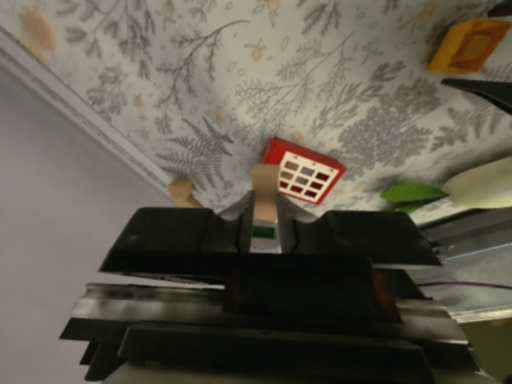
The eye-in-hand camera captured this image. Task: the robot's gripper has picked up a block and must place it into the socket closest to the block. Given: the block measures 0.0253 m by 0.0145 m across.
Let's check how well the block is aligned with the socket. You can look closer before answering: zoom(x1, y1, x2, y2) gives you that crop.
zoom(190, 120, 340, 270)
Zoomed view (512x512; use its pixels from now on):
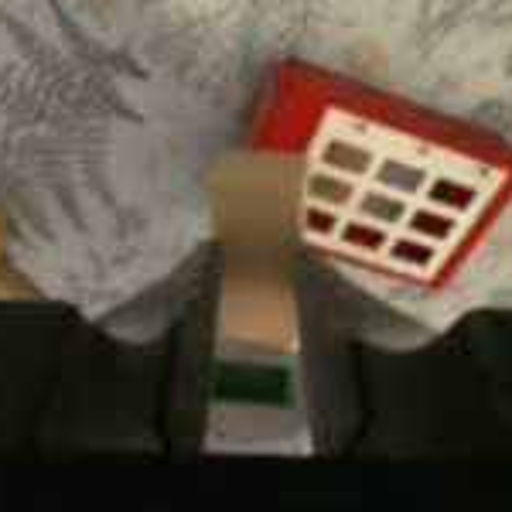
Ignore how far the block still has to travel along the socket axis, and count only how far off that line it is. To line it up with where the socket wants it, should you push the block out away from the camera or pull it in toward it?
Push out
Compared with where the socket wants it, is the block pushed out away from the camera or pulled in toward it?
Pulled in
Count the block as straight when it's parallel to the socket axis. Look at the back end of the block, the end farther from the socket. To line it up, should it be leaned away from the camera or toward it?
Away
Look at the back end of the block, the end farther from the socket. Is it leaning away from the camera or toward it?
Toward it
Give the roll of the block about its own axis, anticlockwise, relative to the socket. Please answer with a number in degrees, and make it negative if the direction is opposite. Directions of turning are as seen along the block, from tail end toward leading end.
-10
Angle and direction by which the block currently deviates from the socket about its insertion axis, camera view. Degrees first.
10° clockwise
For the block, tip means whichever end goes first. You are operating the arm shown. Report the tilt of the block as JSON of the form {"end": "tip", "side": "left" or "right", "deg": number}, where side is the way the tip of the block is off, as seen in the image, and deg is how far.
{"end": "tip", "side": "right", "deg": 7}
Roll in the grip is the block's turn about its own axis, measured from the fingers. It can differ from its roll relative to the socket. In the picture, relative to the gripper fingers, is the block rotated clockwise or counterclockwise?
It's rotated clockwise.
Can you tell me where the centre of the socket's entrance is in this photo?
(251, 383)
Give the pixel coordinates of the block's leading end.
(262, 326)
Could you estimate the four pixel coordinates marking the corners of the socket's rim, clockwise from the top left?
(216, 362), (285, 369), (288, 405), (214, 398)
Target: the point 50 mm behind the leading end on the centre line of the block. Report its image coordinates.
(260, 232)
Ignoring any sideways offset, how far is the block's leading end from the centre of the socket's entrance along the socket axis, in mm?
36.9 mm
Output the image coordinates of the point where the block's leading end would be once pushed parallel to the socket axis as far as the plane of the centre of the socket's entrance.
(250, 392)
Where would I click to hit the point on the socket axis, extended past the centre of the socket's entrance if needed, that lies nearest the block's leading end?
(263, 317)
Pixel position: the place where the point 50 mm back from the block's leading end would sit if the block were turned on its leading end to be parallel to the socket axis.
(284, 209)
